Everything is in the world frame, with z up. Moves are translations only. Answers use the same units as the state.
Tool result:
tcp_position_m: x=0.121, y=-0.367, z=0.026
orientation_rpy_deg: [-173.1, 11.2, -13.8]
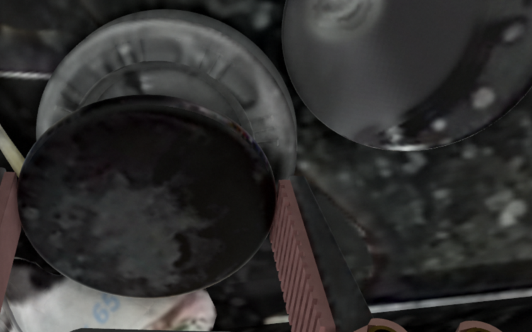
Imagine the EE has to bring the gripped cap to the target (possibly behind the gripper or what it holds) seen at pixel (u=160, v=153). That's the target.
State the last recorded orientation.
[-173.1, 11.2, -13.8]
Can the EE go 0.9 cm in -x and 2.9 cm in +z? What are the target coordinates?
x=0.112, y=-0.367, z=0.055
